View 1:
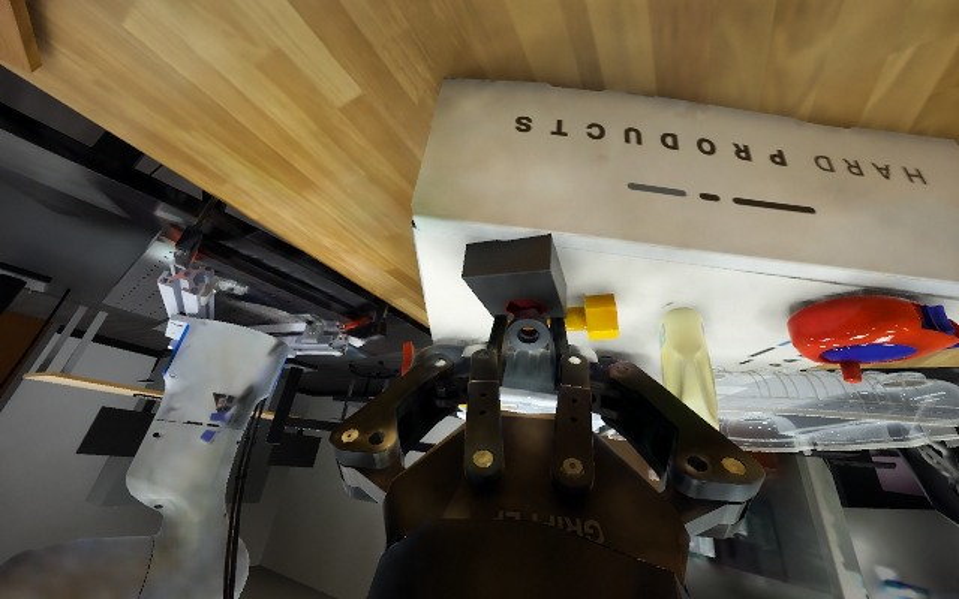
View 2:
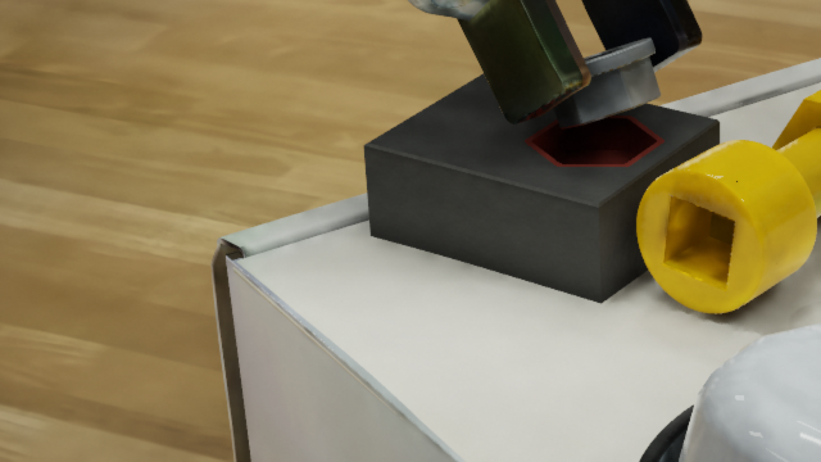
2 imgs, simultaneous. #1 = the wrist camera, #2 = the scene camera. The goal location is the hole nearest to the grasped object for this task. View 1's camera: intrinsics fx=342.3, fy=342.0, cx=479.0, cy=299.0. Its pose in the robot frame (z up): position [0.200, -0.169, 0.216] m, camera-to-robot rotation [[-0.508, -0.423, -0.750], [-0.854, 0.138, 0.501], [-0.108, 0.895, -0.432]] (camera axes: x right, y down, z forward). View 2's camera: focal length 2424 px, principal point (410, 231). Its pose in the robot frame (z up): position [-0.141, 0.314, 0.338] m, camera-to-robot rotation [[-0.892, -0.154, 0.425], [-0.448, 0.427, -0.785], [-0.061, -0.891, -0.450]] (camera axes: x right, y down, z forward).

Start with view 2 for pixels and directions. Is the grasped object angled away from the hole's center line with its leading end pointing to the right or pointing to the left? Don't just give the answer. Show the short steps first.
Leading end at (611, 113)
10 mm back along its center line: (595, 65)
If it were straight, that would be at (609, 67)
The difference has a component of 14.6 px to the left
At about 5.08 px/mm, that's 14.6 / 5.08 = 2.9 mm
Its rear end leans asin(2.9 / 10) = 17° that way, so its leading end points to the right
Final answer: Right

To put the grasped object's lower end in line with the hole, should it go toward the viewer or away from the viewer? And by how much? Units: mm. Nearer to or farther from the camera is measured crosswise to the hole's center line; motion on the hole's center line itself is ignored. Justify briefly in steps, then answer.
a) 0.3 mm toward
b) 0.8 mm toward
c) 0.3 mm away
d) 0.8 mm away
View 2: leading end at (611, 113), hole at (594, 141)
View 1: leading end at (528, 321), hole at (525, 309)
Let g be the gap along the axis, d the offset away from view 2's camera, and s the offset to the right in view 2
s ≈ 3.5 mm
In view 2 it looks 5.4 mm out along the axis: 0.91 g + 0.42 d = 5.4
In view 1 it looks 7.0 mm out along the axis: 0.91 g - 0.31 d + 0.28 s = 7.0
Solving: g = 6.3 mm, d = -0.8 mm
Final answer: d

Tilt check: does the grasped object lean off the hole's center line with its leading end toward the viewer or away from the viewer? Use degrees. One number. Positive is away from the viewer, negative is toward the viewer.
-21

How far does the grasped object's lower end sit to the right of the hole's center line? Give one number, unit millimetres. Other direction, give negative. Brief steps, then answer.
Leading end at (611, 113), hole at (594, 141)
Gap along the axis ≈ 6.3 mm
Pushed straight in, it lands at (611, 142)
Its miss has a component of 17.8 px to the right
Scale that way ≈ 5.01 px/mm
Offset = 17.8 / 5.01 = 3.6 mm
Final answer: 3.6
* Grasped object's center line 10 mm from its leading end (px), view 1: (528, 333)
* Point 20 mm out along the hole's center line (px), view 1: (523, 342)
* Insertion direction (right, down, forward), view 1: [0.11, -0.90, 0.43]
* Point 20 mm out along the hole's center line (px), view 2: (591, 48)
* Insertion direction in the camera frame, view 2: [0.06, 0.89, 0.45]
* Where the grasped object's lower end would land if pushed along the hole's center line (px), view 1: (529, 311)

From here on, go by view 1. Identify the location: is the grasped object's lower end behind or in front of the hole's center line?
Behind

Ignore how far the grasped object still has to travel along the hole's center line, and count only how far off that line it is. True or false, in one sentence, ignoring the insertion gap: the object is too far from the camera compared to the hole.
True, it is too far from the camera.
